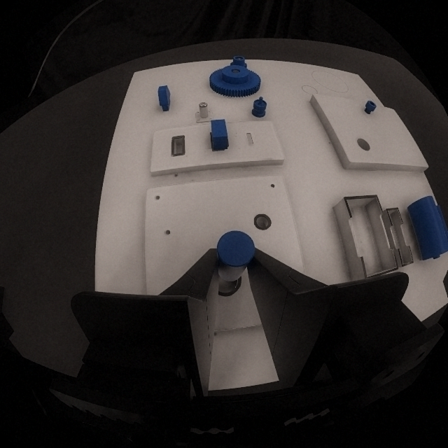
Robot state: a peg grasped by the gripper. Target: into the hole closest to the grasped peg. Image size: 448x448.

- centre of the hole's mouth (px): [225, 279]
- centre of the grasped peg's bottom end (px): [230, 269]
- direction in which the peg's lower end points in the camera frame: [-0.02, 0.38, 0.92]
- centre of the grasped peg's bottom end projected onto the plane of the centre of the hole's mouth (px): [229, 270]

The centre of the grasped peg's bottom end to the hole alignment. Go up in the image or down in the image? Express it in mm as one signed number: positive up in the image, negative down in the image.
-6.6

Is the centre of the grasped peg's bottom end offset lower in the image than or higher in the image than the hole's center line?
higher

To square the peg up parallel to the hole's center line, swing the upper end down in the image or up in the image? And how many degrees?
2° down

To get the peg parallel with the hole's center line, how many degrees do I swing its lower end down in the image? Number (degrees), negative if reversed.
-2

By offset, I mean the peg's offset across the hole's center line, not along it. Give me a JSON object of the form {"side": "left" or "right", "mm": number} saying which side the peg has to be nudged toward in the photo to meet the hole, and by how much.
{"side": "left", "mm": 3.3}

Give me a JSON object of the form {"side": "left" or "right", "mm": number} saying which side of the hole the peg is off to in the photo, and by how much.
{"side": "right", "mm": 3.3}

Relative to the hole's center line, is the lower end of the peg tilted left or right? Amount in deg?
1° left
